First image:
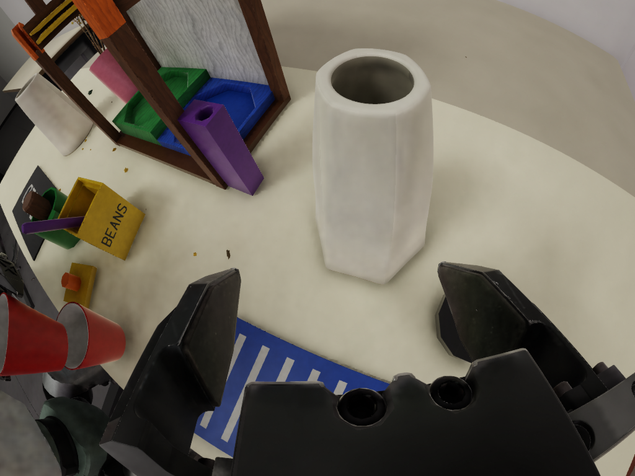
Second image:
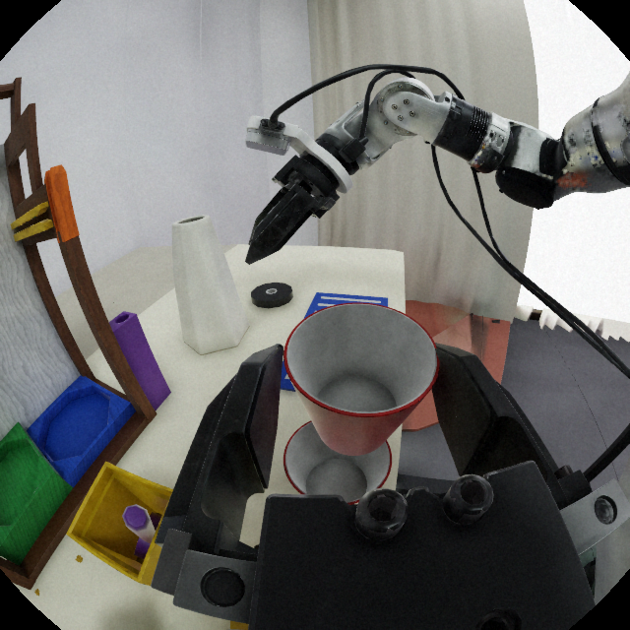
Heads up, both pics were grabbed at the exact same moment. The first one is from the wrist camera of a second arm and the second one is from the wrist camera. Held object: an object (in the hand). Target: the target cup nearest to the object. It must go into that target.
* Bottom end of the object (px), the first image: (58, 346)
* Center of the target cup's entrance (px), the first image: (70, 335)
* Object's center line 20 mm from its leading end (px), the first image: (35, 342)
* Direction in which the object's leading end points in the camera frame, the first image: [0.25, 0.37, 0.90]
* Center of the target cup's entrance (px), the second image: (337, 455)
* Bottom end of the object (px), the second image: (353, 422)
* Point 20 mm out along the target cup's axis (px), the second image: (338, 434)
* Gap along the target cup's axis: 15.7 mm
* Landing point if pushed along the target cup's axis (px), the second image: (351, 440)
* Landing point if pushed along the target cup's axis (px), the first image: (74, 348)
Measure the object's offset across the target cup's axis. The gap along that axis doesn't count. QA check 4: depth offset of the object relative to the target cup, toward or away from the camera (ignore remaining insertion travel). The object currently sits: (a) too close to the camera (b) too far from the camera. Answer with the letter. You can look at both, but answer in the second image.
b
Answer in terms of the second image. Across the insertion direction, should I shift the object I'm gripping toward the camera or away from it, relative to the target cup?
I should shift it toward the camera.
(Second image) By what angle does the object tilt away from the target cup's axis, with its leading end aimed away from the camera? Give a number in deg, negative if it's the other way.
6
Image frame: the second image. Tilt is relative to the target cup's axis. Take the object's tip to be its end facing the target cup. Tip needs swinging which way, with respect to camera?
Toward the camera.
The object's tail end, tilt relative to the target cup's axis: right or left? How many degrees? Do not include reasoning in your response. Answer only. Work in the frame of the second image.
1° right
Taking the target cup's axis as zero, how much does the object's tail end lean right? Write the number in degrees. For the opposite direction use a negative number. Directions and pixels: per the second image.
1
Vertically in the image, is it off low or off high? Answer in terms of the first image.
Low
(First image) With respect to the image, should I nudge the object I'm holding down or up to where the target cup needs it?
up
